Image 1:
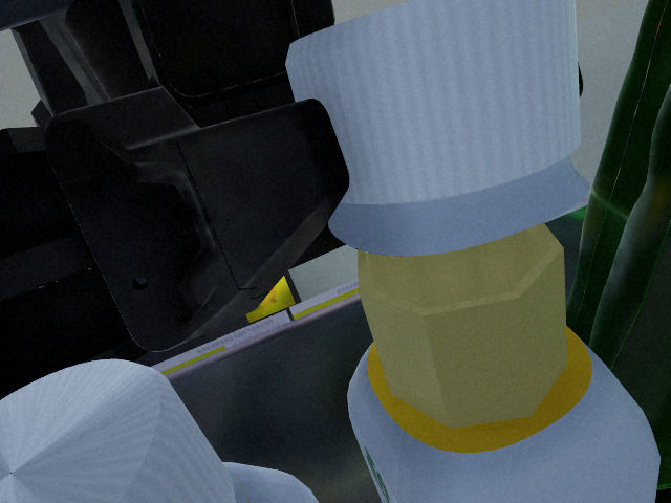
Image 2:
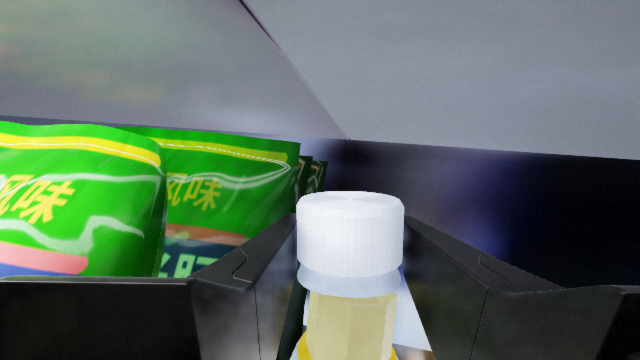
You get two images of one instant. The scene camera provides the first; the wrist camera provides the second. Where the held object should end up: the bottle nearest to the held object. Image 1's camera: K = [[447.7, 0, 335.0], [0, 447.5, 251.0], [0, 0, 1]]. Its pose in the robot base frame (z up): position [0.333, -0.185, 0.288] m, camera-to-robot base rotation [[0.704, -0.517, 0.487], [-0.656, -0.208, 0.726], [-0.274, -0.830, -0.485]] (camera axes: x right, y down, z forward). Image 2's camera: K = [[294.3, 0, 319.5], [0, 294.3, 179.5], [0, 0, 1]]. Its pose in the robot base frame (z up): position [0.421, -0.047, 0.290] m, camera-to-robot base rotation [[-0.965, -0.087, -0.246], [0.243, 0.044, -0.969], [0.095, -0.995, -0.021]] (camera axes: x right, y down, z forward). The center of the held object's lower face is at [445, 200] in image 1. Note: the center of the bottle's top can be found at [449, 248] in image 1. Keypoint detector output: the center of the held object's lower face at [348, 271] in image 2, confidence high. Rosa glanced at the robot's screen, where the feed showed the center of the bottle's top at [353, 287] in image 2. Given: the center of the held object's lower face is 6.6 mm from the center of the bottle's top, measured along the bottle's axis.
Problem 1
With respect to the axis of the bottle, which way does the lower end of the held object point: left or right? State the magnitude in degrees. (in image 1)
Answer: left, 1°

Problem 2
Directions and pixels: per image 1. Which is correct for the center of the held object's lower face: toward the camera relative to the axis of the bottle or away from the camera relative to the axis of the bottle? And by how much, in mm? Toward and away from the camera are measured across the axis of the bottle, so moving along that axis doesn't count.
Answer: away, 3 mm

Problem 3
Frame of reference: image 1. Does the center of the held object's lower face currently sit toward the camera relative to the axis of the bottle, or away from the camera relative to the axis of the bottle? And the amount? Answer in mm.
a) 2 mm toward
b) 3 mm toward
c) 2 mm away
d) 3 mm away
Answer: d

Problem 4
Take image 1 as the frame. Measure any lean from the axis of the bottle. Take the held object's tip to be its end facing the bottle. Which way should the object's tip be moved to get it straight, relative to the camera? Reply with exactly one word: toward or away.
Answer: away

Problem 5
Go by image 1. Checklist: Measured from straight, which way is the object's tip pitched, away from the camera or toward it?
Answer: The tip is pitched 8° toward the camera.

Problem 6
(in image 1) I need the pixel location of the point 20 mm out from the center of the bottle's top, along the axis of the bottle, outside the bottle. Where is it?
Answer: [426, 122]

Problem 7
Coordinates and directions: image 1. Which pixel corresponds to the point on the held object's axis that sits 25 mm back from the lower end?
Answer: [417, 22]

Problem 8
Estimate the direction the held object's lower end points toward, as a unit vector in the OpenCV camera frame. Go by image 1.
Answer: [0.24, 0.90, 0.37]

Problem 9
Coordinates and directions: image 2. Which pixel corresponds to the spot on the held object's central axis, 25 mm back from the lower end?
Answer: [349, 202]

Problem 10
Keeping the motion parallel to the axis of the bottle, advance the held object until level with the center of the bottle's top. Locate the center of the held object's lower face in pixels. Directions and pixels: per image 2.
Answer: [346, 289]

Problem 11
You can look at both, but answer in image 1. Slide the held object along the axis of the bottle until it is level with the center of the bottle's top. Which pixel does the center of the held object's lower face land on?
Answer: [452, 236]

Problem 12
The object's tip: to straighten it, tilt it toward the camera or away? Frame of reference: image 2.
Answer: Toward, by 7°.

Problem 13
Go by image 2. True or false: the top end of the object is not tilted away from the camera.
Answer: True

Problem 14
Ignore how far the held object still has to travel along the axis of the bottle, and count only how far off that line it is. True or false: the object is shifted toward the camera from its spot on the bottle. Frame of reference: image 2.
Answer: True
